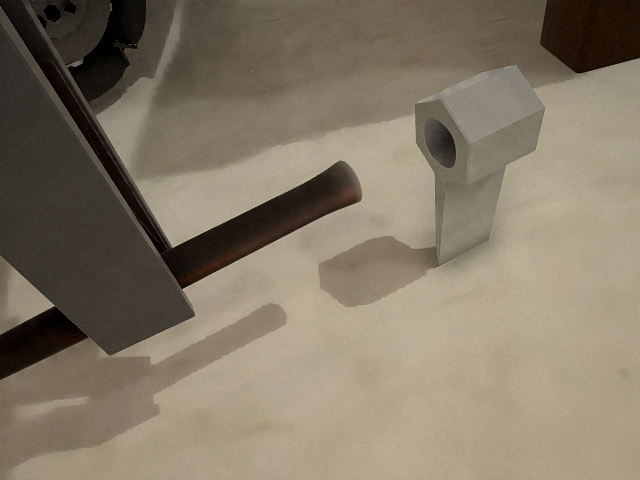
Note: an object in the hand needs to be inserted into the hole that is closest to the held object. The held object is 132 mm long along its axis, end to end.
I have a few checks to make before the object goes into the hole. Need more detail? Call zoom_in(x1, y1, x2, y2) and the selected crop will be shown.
zoom_in(140, 20, 460, 340)
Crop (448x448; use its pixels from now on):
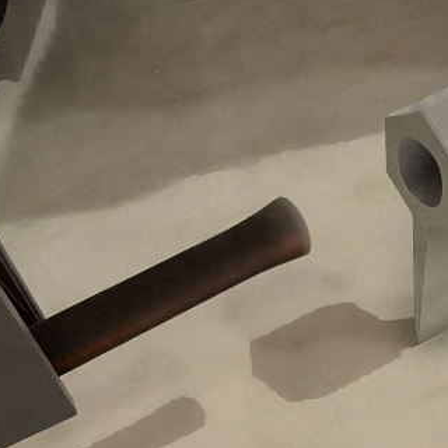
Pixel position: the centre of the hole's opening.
(419, 172)
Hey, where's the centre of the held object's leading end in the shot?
(299, 222)
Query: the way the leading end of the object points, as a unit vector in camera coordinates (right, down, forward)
[0.88, -0.46, 0.16]
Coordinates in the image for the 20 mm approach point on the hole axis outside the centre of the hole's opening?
(328, 216)
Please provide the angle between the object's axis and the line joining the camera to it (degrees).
73
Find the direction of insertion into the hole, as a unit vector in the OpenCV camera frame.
[0.88, -0.44, 0.16]
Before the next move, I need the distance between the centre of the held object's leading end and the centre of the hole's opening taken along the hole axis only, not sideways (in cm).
2.52
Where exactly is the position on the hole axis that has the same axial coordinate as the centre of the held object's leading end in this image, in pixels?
(303, 227)
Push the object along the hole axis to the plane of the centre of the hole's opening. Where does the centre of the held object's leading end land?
(414, 168)
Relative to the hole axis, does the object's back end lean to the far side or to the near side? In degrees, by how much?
0°
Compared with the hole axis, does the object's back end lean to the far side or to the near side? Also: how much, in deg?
0°
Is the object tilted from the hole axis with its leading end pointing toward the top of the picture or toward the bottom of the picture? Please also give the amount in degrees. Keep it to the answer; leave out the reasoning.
1° up
